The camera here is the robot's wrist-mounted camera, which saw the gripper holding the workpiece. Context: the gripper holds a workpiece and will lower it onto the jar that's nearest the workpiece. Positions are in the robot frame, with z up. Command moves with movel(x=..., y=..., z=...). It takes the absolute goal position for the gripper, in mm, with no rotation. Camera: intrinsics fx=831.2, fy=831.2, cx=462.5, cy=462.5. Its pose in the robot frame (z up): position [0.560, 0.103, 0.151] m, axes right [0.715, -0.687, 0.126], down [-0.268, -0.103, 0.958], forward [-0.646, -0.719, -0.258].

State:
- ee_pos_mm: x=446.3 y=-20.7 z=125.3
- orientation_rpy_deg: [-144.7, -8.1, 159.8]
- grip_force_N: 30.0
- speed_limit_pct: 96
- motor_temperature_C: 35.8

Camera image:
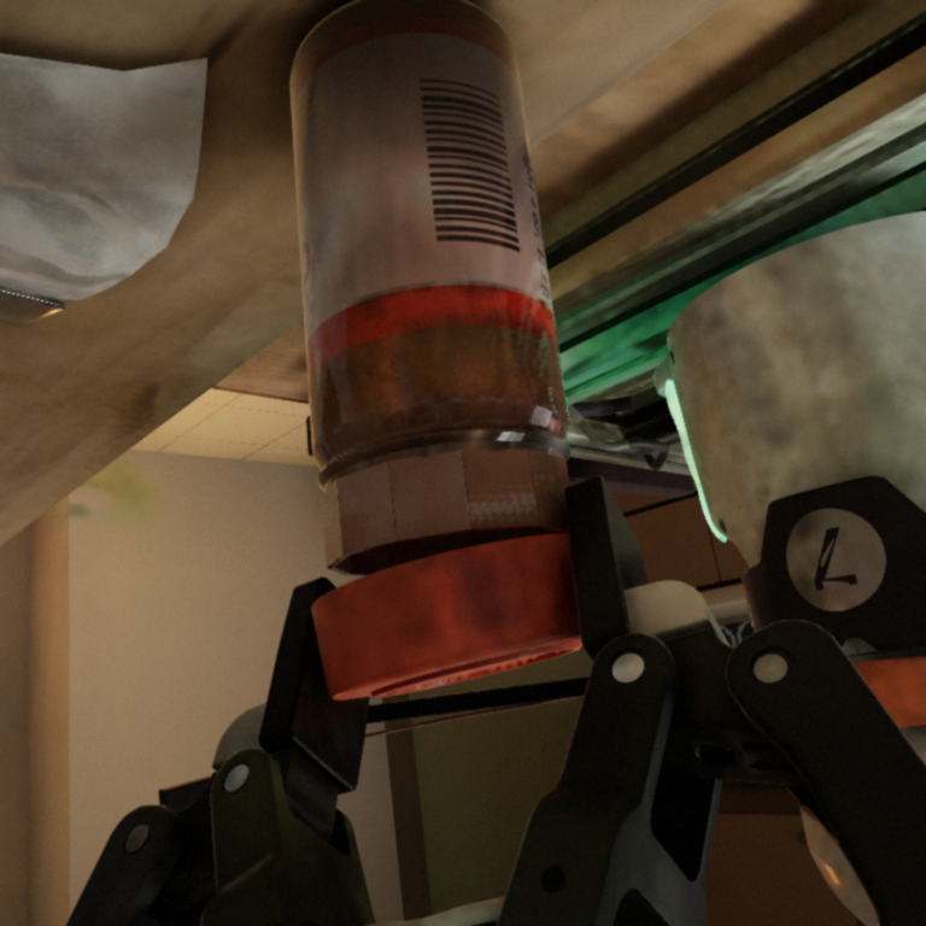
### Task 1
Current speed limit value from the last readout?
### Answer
96%
